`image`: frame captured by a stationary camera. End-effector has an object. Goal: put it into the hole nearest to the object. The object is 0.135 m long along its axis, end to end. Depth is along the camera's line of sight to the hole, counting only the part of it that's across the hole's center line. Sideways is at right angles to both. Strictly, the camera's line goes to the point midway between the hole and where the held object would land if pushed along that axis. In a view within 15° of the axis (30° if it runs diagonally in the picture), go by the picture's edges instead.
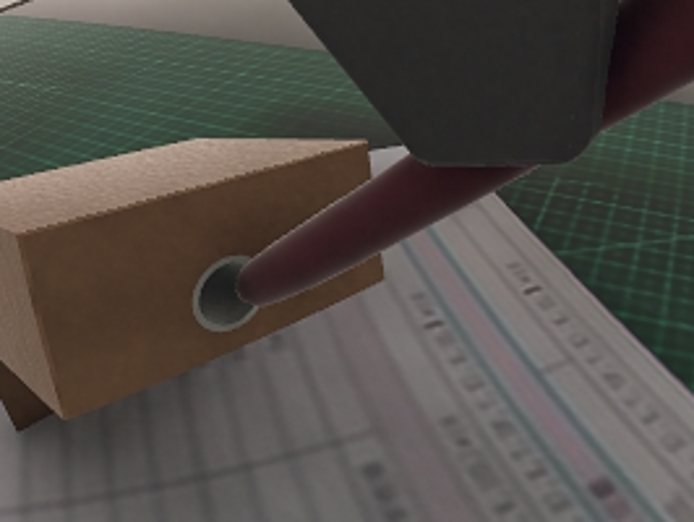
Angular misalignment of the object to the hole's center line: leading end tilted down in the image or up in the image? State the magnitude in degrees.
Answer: 19 deg down
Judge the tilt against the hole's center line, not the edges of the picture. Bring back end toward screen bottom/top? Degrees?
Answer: Toward screen bottom, 19°
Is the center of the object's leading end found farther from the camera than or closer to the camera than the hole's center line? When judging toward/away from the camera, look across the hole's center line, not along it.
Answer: farther
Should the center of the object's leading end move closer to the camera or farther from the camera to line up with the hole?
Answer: closer
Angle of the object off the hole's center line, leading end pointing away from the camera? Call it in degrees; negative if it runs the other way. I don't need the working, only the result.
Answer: 19
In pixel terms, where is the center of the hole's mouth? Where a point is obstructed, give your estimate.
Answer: [230, 293]
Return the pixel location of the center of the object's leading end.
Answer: [253, 286]
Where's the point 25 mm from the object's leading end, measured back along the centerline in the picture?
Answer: [345, 233]
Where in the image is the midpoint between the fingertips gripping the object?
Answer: [537, 136]
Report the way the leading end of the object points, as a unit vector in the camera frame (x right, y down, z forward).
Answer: [-0.51, 0.43, 0.74]
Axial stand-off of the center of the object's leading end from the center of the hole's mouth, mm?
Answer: 2 mm
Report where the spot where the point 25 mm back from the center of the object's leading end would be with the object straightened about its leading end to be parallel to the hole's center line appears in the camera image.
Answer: [389, 322]
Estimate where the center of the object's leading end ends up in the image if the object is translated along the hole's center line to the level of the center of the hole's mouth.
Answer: [243, 284]
